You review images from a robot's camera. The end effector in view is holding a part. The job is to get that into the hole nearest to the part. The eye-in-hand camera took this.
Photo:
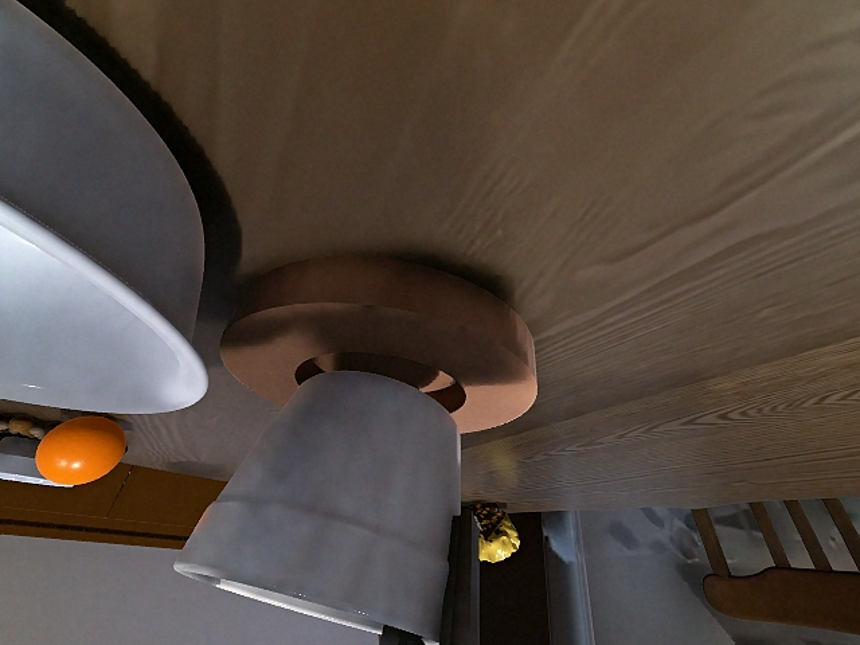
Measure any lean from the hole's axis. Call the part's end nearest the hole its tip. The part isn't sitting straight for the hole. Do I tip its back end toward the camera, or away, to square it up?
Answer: Away
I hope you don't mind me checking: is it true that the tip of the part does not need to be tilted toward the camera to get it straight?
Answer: No
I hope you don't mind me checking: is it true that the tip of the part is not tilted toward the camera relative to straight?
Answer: Yes
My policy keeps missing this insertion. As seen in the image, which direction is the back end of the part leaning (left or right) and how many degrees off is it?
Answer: Left, 8 degrees
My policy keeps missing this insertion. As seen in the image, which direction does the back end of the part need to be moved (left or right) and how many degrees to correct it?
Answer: Right, 8 degrees
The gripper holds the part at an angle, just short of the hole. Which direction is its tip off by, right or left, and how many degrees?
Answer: Right, 8 degrees
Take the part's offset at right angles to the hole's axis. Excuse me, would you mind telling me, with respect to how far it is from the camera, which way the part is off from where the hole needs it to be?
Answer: Too near the camera
